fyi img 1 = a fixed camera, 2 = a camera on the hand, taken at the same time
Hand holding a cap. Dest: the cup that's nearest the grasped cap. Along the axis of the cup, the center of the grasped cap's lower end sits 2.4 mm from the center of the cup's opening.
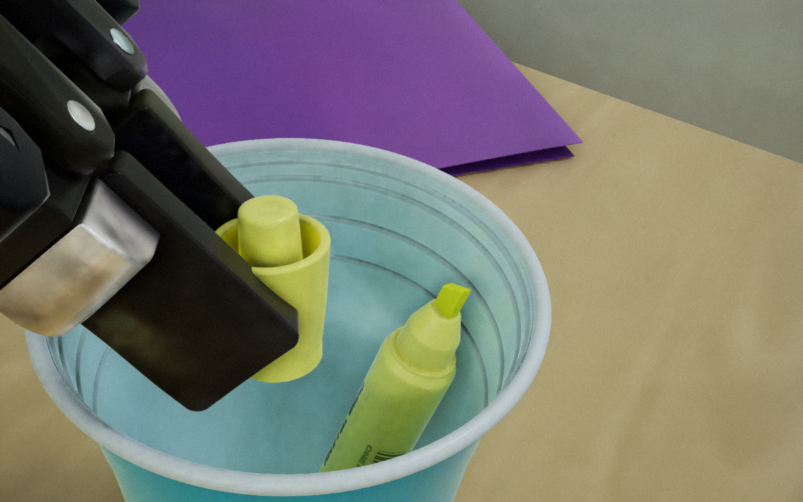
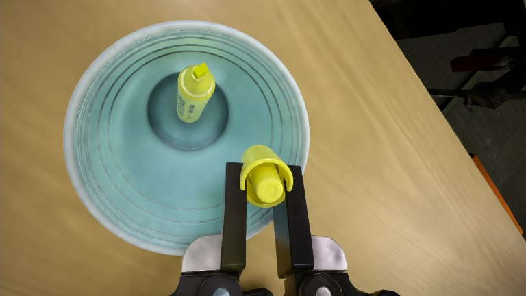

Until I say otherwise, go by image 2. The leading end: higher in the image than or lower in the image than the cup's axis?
Lower
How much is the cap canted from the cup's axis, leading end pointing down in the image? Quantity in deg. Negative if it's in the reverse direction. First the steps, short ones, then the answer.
Leading end at (258, 161)
20 mm back along its center line: (265, 181)
If it were straight, that would be at (274, 178)
The difference has a component of 1.6 px down in the image
At about 2.64 px/mm, that's 1.6 / 2.64 = 0.6 mm
Its back end leans asin(0.6 / 20) = 2° that way, so its leading end points up in the image
Answer: -2
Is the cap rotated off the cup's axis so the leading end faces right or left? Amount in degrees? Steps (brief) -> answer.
Leading end at (258, 161)
20 mm back along its center line: (265, 181)
If it were straight, that would be at (274, 178)
The difference has a component of 8.2 px left
At about 2.7 px/mm, that's 8.2 / 2.7 = 3.0 mm
Its back end leans asin(3.0 / 20) = 9° that way, so its leading end points right
Answer: Right, 9 degrees
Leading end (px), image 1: (278, 354)
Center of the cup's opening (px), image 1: (296, 272)
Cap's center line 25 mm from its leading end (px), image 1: (269, 224)
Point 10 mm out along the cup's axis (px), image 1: (296, 231)
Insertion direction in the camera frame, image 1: [-0.08, 0.77, 0.64]
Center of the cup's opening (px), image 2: (202, 151)
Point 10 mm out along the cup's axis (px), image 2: (204, 158)
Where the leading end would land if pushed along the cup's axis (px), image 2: (256, 159)
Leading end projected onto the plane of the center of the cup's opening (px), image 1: (278, 363)
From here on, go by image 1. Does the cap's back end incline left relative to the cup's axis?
Yes
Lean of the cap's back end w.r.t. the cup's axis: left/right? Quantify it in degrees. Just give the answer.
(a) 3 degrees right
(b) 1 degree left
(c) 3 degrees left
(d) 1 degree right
c
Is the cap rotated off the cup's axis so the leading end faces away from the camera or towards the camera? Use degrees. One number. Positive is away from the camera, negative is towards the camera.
-9
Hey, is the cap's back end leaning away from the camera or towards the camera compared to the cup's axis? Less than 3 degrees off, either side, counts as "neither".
Away
